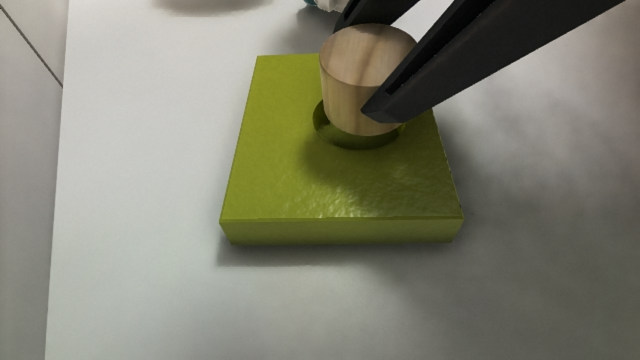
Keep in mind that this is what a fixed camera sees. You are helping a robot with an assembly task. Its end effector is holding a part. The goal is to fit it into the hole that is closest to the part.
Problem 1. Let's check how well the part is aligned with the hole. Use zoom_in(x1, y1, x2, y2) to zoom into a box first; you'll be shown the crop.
zoom_in(240, 20, 470, 250)
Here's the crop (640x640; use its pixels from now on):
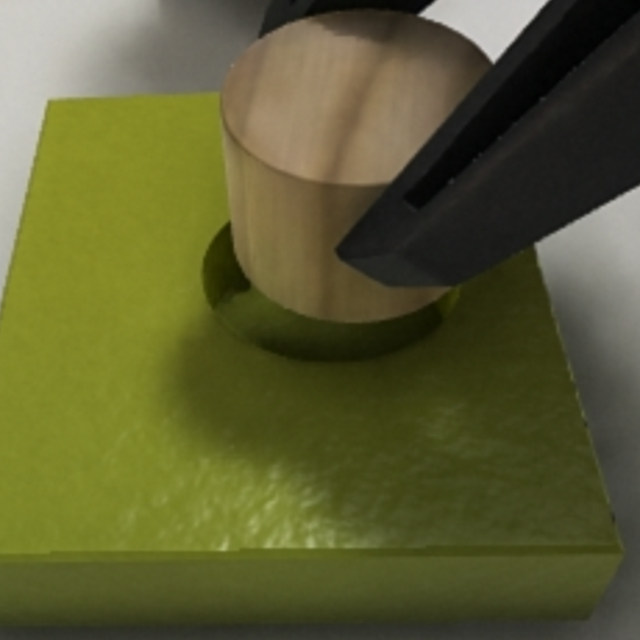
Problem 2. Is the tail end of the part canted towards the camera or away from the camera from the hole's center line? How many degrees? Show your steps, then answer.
Bottom at [352, 232]
20 mm back along its center line: [358, 101]
If it were straight, that would be at [363, 92]
The difference has a component of 8.0 px towards the camera
At about 4.97 px/mm, that's 8.0 / 4.97 = 1.6 mm
Its tail end leans asin(1.6 / 20) = 5° that way, so its bottom points away from the camera
So: towards, 5°
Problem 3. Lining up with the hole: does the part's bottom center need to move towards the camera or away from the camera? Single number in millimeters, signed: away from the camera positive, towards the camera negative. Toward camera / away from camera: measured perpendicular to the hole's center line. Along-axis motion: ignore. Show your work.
Bottom at [352, 232], hole at [329, 268]
Gap along the axis ≈ 9.2 mm
Pushed straight in, it lands at [348, 285]
Its miss has a component of 16.4 px towards the camera
Scale that way ≈ 4.86 px/mm
Offset = 16.4 / 4.86 = 3.4 mm
So: 3.4
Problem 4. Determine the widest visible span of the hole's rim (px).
259 px
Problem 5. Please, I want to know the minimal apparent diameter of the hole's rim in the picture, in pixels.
173 px
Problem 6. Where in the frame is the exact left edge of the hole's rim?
[202, 263]
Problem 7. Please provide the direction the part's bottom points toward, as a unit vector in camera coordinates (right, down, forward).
[0.08, 0.55, 0.83]
